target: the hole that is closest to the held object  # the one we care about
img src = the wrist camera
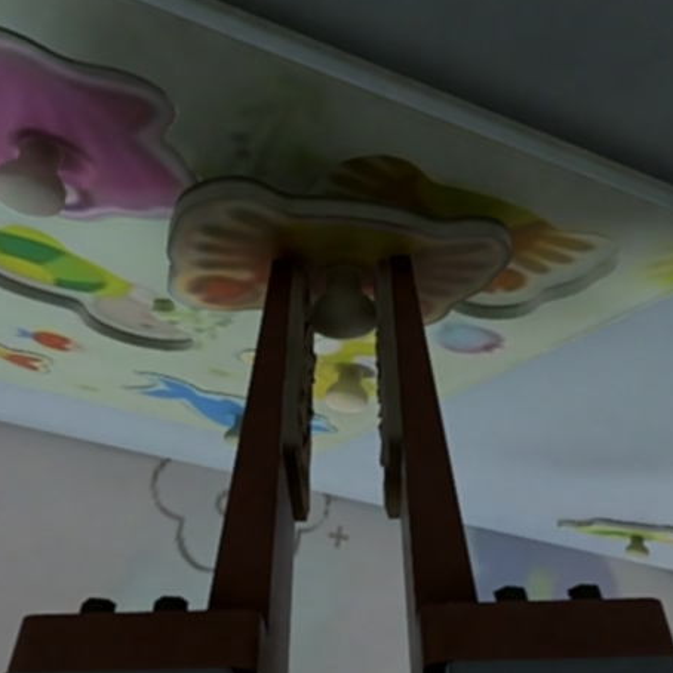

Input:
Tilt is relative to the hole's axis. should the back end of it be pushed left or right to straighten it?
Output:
left
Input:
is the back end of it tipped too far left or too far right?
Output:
right
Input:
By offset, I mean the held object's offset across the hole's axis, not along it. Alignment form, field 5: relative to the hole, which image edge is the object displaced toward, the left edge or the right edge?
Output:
Left edge
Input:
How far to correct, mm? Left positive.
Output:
-21 mm
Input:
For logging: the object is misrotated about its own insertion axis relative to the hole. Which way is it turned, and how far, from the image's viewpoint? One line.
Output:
counterclockwise 5.7 degrees
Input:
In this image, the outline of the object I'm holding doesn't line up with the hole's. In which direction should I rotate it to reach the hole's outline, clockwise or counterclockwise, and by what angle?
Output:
Clockwise, 5.7°.
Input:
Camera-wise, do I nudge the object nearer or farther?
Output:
farther
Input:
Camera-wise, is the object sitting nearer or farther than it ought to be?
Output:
nearer
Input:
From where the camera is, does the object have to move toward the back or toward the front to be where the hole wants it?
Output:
back
